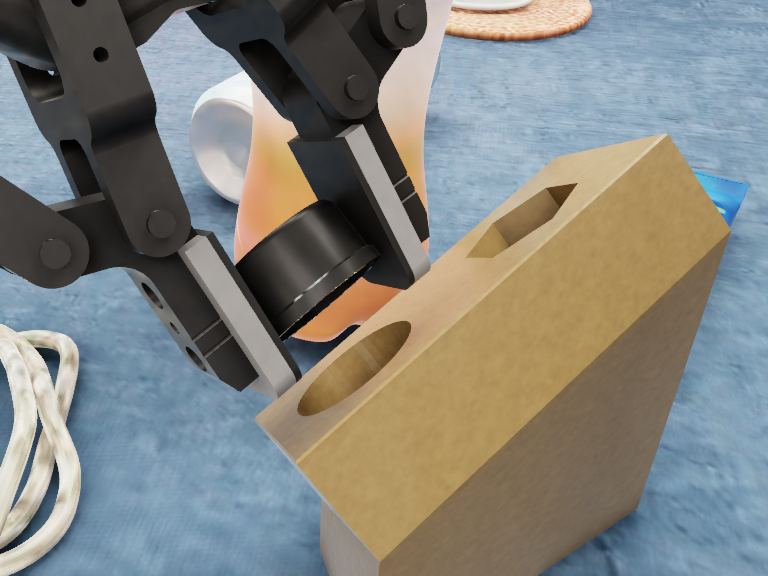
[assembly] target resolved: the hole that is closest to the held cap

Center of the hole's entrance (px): (353, 367)
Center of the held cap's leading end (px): (323, 304)
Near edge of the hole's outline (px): (366, 383)
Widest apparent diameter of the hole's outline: 144 px
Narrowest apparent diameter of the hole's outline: 38 px
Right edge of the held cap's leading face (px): (381, 255)
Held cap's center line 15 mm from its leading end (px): (278, 251)
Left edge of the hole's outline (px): (297, 412)
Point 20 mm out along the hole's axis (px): (300, 301)
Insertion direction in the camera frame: [0.60, 0.77, 0.22]

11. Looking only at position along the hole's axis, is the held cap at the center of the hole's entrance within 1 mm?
No
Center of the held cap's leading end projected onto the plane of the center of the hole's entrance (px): (375, 369)

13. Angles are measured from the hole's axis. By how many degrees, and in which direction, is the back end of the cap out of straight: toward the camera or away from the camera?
15°, away from the camera

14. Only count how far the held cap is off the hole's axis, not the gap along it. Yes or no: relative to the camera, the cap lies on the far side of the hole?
No

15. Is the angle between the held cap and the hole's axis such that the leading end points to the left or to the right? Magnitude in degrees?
Right, 1°

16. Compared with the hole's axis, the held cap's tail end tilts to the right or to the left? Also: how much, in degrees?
Left, 1°

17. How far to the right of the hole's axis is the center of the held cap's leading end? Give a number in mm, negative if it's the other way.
3
